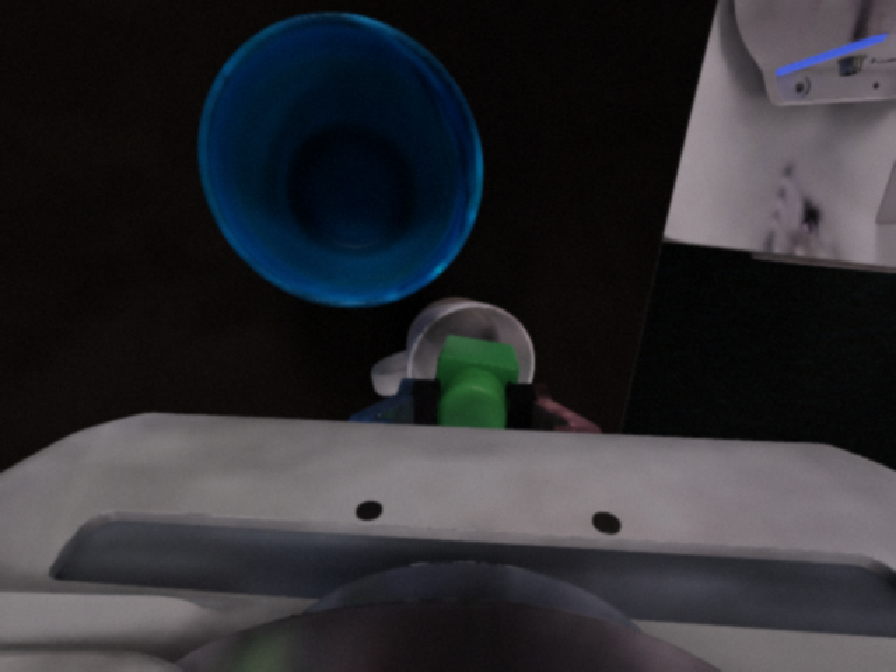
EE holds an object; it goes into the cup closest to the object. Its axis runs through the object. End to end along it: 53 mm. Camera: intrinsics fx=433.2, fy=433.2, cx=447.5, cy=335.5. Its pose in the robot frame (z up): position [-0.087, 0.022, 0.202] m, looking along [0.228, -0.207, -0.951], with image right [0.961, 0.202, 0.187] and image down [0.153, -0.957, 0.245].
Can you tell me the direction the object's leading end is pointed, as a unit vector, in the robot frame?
[0.27, 0.03, -0.96]
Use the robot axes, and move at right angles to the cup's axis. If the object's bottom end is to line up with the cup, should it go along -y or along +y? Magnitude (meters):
0.0004 m -y
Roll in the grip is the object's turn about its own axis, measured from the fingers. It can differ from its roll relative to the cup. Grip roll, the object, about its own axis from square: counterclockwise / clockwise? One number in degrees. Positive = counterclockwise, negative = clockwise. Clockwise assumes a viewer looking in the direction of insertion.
-7
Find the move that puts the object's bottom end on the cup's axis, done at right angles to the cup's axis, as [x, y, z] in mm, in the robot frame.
[0.0, -0.4, 0.0]
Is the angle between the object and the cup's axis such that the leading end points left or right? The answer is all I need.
Right
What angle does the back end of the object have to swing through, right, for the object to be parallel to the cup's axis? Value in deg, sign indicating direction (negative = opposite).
16
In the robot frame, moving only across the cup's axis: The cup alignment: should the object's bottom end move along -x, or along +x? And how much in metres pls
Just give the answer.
0.0000 m
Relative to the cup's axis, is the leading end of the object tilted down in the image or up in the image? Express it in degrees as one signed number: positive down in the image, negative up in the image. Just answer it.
1
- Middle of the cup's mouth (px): (472, 368)
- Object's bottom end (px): (475, 371)
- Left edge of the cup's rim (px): (410, 372)
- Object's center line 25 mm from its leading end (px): (473, 390)
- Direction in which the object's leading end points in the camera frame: [0.09, -0.23, 0.97]
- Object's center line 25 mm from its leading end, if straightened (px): (490, 391)
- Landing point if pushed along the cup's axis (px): (472, 368)
